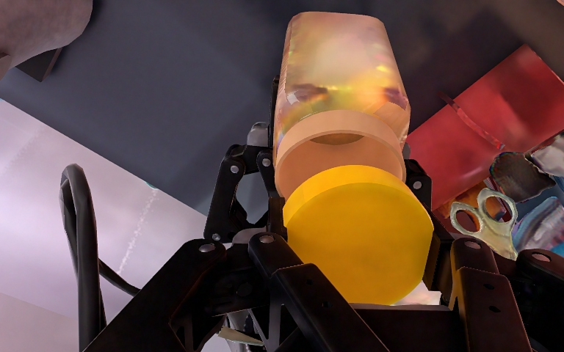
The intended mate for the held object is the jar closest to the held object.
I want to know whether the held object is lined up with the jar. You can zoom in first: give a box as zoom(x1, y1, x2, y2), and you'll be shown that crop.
zoom(220, 72, 500, 352)
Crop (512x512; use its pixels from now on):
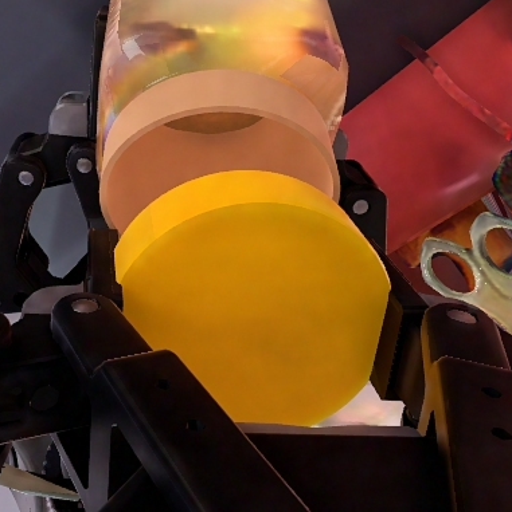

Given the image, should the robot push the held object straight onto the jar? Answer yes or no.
No. Swing the held object's rear end 7.6° left and 20.1° away from the camera, pivoting on its leading end. Shift the held object 2.8 mm left and 13.8 mm toward the camera. Then push it straight on.
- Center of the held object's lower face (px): (236, 292)
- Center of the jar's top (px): (217, 201)
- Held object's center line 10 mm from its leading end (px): (244, 317)
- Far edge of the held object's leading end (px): (248, 396)
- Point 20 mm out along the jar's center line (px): (221, 269)
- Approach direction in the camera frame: [0.07, -0.69, 0.72]
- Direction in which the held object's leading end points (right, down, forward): [-0.01, -0.39, 0.92]
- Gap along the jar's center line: 15.4 mm
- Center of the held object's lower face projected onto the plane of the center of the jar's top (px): (232, 241)
